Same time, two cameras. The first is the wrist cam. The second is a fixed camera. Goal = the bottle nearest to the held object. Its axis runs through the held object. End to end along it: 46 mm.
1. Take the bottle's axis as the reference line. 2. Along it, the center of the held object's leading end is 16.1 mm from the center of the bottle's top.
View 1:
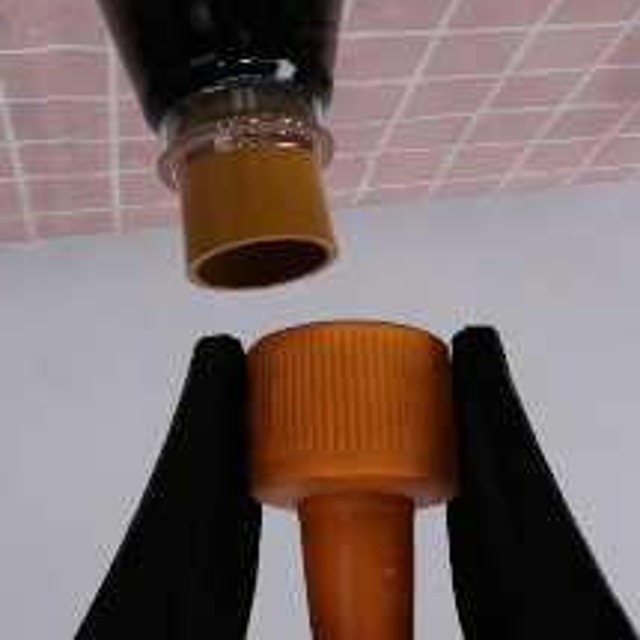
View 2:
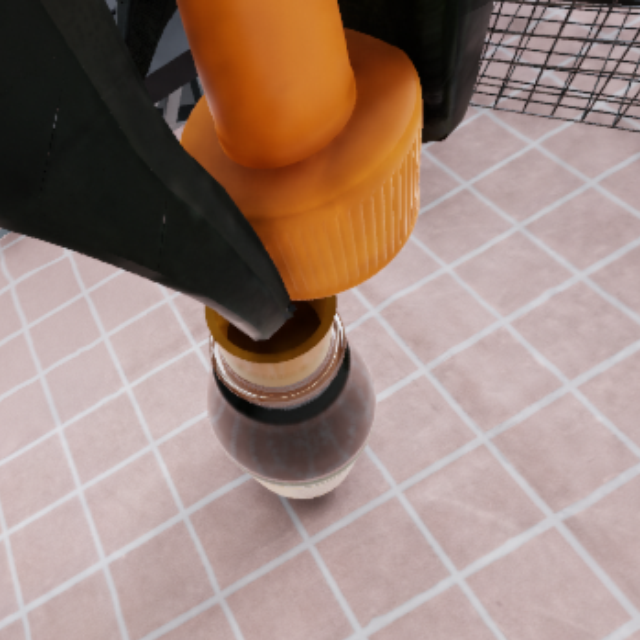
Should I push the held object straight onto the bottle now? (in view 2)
No. Swing the held object's rear end 10° right, pivoting on its leading end. Shift the held object 8.8 mm left and 6.5 mm to the near side. Then guide it straight on.

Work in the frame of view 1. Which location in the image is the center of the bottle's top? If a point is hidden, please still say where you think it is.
x=263, y=264

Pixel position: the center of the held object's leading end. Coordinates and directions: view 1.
x=347, y=355

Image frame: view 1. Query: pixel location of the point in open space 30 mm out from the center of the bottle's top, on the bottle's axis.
x=291, y=466

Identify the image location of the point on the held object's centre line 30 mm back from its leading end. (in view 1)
x=357, y=584

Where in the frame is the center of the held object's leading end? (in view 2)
x=310, y=213

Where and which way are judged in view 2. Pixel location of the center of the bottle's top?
x=268, y=301

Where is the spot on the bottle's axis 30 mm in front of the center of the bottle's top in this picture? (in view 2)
x=245, y=193

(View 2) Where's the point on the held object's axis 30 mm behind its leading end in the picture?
x=257, y=35

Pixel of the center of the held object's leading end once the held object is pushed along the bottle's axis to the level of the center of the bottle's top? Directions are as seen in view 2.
x=311, y=267

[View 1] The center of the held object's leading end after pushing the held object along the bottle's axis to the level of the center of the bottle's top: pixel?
x=329, y=254

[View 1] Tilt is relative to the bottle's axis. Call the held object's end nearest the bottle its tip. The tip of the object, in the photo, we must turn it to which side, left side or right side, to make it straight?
left

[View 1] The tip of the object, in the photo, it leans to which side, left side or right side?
right
